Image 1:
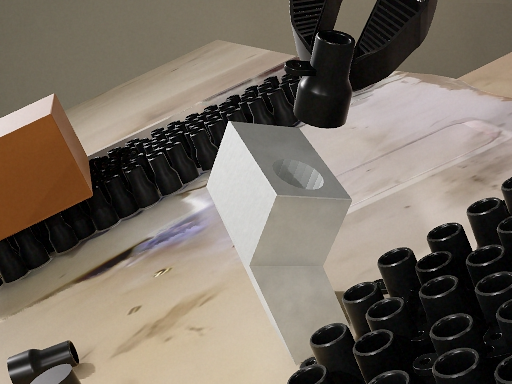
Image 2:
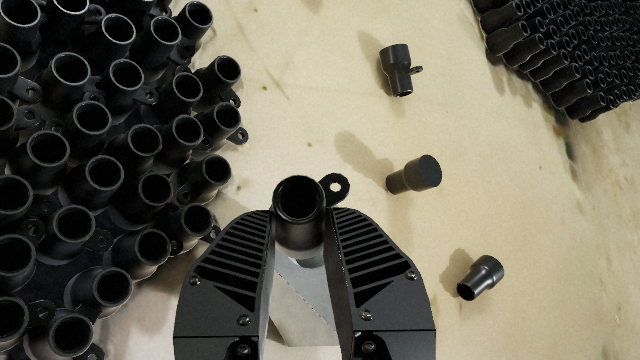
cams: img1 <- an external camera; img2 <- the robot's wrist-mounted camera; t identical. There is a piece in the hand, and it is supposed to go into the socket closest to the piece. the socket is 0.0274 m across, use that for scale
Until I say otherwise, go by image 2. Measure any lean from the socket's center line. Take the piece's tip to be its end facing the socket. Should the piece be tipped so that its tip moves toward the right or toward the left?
Its tip should move toward the right.
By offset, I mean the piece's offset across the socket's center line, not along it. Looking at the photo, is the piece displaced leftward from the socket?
No
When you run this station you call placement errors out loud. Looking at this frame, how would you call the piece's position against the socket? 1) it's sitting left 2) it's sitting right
2
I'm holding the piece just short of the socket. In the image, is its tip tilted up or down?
Down
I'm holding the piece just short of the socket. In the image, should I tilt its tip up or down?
Up
